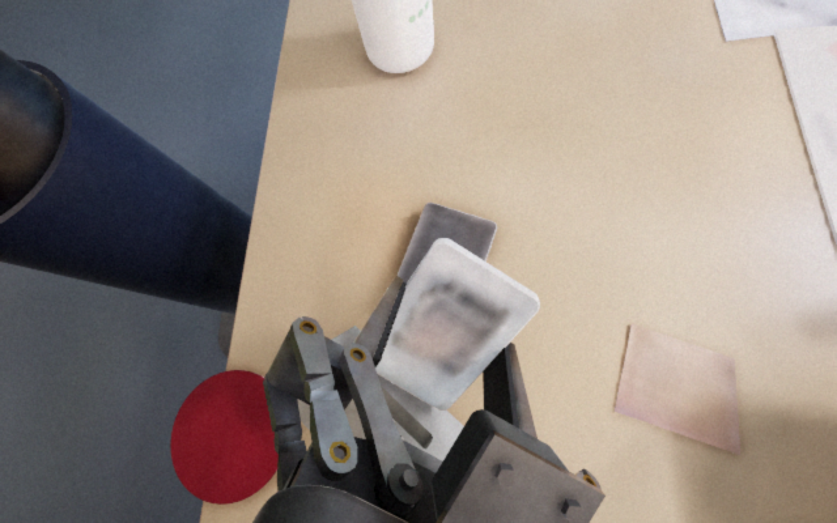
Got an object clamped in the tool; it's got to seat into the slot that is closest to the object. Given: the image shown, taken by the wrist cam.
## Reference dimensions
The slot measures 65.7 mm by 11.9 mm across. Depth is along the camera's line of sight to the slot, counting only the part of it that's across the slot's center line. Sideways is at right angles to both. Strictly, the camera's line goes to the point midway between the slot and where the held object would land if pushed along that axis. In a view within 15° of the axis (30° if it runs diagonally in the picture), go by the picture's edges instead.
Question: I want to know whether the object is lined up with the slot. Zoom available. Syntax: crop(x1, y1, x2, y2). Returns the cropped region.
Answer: crop(280, 220, 570, 510)
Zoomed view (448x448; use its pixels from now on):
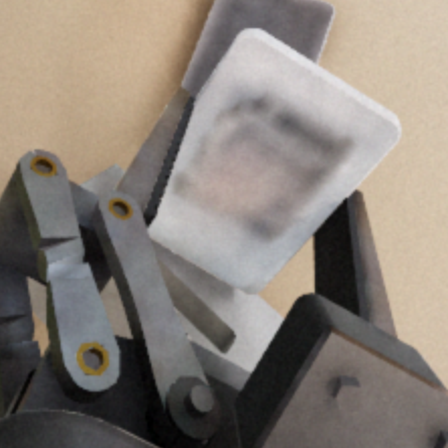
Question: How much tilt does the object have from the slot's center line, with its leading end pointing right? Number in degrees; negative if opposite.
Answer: -1
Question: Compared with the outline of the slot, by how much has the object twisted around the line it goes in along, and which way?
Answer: Anticlockwise, 19°.
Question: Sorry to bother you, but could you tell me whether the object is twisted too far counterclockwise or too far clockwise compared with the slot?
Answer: Counterclockwise
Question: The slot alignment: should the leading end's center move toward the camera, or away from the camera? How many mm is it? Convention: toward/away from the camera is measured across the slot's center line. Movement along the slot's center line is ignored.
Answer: Toward, 9.7 mm
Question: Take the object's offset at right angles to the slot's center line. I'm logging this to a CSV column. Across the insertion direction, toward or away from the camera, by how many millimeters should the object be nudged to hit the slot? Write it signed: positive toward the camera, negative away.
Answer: 9.7
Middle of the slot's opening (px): x=166, y=282
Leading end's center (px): x=188, y=253
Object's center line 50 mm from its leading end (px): x=257, y=165
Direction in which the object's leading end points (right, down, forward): [-0.51, 0.76, 0.41]
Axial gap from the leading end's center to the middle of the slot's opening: 9.2 mm
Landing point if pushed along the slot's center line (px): x=177, y=267
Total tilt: 1°
